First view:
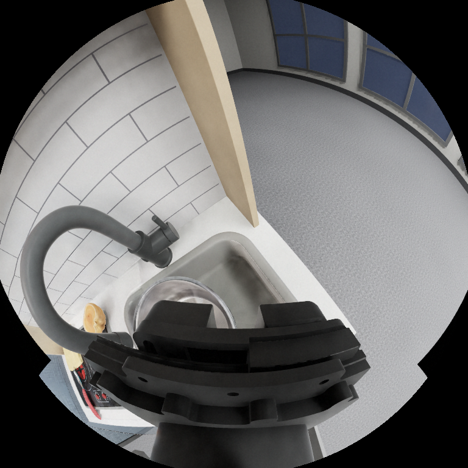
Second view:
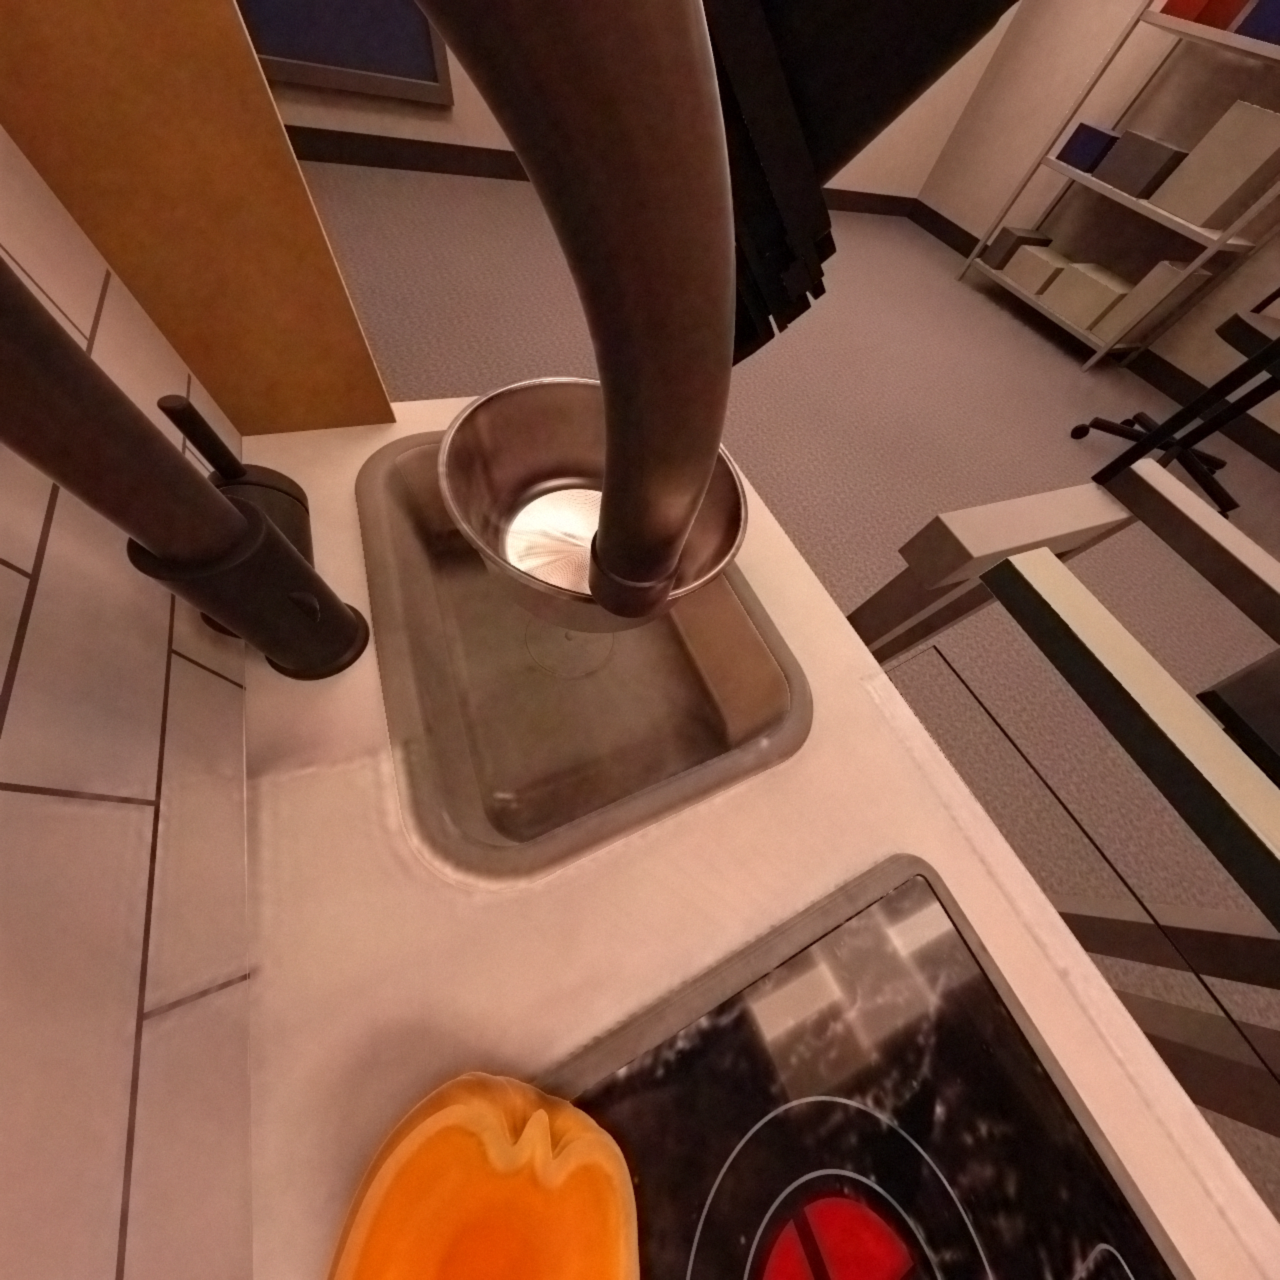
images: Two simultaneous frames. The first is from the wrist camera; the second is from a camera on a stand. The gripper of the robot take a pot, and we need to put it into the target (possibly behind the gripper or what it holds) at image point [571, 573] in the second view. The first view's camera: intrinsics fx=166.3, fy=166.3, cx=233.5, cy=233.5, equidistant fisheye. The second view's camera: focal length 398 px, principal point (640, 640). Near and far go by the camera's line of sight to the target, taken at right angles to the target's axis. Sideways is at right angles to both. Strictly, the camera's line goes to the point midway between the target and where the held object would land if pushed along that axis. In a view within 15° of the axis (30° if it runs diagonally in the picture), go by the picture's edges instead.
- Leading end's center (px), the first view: (197, 328)
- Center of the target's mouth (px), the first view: (193, 321)
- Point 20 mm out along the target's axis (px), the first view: (186, 322)
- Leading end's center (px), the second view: (591, 549)
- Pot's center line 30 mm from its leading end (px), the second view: (599, 505)
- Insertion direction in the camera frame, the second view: [-0.16, 0.47, 0.87]
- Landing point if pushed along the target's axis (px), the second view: (590, 562)
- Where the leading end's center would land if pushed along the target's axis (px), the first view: (200, 328)

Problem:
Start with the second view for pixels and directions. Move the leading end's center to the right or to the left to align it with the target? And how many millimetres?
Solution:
Left, 9 mm

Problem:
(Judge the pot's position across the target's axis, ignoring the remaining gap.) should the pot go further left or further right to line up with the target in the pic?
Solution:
further left

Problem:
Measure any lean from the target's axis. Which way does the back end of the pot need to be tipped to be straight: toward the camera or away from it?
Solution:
The back end needs to be tipped away from the camera.

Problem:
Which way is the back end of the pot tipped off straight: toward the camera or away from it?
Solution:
The back end is tipped toward the camera.

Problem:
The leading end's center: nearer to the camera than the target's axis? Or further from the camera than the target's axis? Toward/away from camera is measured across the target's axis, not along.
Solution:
Further

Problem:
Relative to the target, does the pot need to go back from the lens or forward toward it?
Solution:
Forward toward the lens, 9 mm.

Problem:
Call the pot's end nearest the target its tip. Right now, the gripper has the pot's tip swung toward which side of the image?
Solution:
Left

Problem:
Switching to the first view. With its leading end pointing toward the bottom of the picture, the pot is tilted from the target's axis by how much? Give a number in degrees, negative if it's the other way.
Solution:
-4

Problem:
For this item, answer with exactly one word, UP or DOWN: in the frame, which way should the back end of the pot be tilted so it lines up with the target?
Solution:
UP
